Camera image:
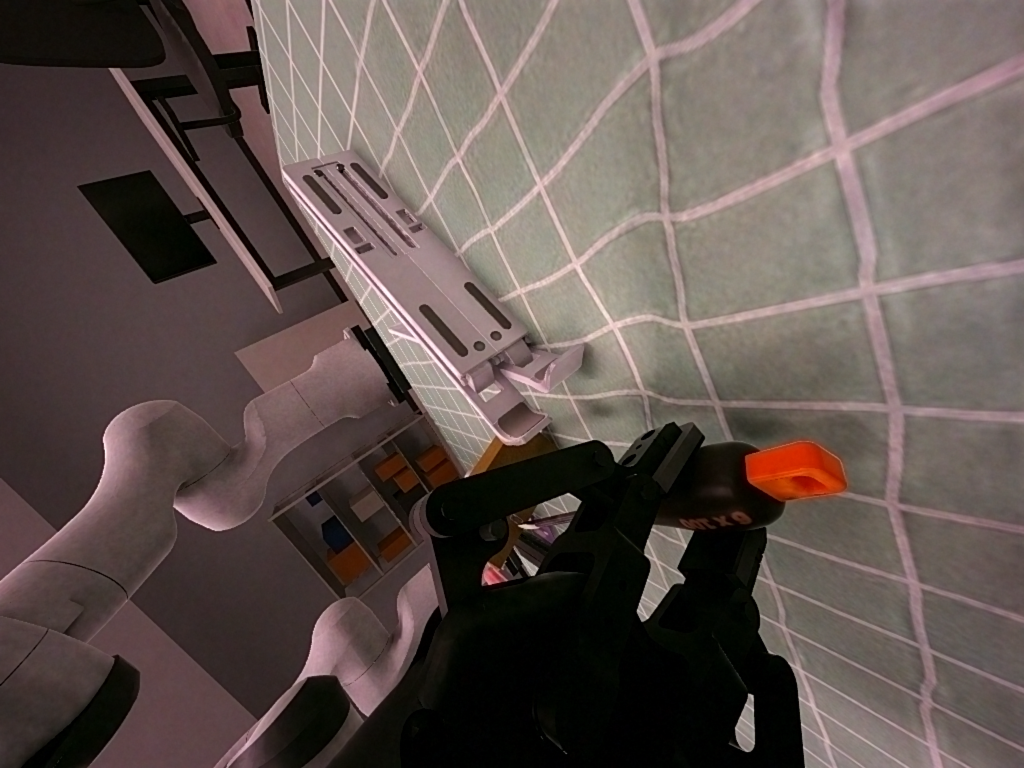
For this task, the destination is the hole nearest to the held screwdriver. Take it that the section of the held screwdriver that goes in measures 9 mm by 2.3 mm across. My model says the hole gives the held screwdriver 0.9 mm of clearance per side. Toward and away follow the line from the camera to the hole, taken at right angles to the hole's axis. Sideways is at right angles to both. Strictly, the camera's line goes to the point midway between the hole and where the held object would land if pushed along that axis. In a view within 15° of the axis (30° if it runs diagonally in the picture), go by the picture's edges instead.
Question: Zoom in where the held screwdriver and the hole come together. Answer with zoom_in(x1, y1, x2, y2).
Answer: zoom_in(480, 480, 580, 580)
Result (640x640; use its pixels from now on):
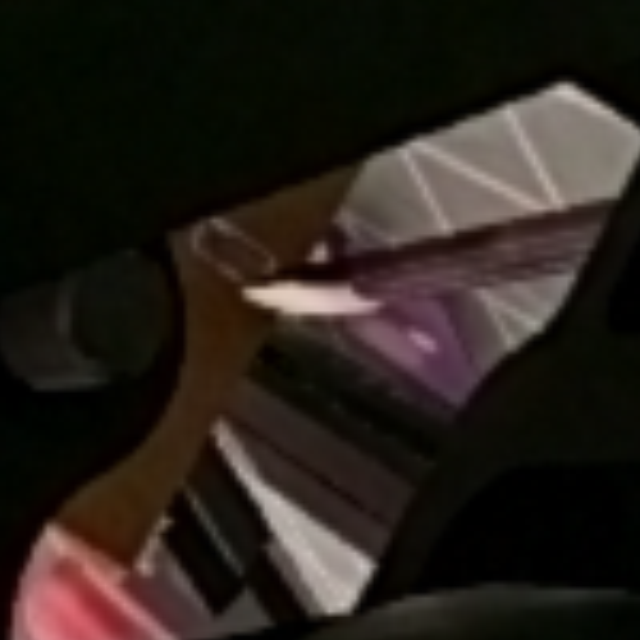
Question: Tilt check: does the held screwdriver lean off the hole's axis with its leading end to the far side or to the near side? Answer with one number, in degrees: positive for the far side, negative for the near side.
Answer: 15
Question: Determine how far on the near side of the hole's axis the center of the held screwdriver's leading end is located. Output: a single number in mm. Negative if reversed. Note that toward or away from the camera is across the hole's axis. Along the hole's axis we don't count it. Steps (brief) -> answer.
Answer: Leading end at [266, 300], hole at [233, 252]
Gap along the axis ≈ 7.6 mm
Pushed straight in, it lands at [234, 280]
Its miss has a component of 13.7 px to the far side
Scale that way ≈ 6.94 px/mm
Offset = 13.7 / 6.94 = 2.0 mm
Final answer: -2.0
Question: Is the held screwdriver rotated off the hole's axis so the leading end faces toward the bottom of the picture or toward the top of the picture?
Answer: Down
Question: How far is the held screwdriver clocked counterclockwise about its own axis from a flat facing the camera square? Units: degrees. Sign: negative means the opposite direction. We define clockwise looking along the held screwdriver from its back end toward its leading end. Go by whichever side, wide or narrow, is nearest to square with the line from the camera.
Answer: -28
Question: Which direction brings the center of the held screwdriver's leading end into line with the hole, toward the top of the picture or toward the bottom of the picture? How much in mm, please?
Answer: Up, 2.6 mm
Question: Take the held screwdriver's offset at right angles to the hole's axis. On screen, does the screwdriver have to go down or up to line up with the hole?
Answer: Up
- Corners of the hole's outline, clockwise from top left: [211, 215], [272, 259], [255, 289], [193, 245]
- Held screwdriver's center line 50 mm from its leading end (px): [490, 255]
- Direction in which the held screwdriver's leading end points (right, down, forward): [-0.42, 0.42, 0.80]
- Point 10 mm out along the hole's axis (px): [276, 279]
